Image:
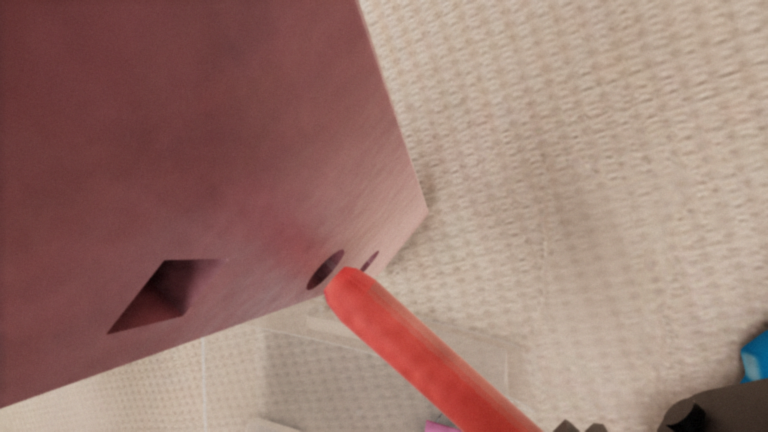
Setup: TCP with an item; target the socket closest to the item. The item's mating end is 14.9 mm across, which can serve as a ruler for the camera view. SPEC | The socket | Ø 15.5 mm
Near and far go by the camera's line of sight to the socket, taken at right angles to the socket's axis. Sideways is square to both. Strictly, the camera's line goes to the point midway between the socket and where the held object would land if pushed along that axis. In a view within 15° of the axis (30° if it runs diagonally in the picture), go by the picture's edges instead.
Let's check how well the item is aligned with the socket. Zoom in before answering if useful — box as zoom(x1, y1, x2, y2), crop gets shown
zoom(210, 200, 440, 430)
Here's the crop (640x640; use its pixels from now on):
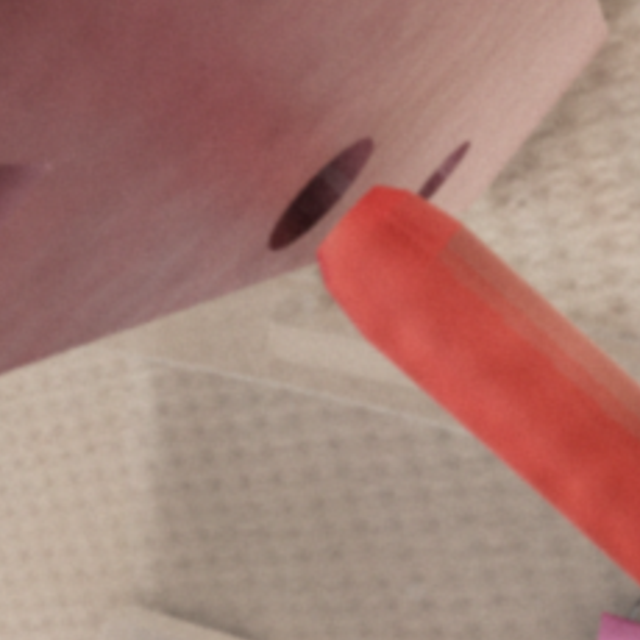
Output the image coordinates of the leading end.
(347, 217)
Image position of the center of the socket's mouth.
(323, 193)
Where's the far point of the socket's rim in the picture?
(335, 204)
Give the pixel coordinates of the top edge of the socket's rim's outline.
(373, 139)
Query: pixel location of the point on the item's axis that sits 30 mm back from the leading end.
(568, 424)
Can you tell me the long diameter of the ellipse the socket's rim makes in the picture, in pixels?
151 px
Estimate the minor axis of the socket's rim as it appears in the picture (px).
35 px
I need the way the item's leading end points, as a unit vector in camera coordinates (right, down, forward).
[-0.74, -0.66, 0.10]
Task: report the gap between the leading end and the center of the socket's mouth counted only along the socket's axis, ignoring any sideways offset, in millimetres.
4.4 mm
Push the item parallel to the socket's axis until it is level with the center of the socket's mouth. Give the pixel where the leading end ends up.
(316, 189)
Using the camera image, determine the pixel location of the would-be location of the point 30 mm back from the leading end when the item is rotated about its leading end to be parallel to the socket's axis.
(575, 427)
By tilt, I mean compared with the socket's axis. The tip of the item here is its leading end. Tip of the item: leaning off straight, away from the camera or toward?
Toward
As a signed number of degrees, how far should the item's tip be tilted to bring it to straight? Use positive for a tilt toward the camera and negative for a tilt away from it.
-6.9°
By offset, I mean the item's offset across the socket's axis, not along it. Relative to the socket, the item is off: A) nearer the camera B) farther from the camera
A
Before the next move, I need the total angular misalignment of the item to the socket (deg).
6.9°
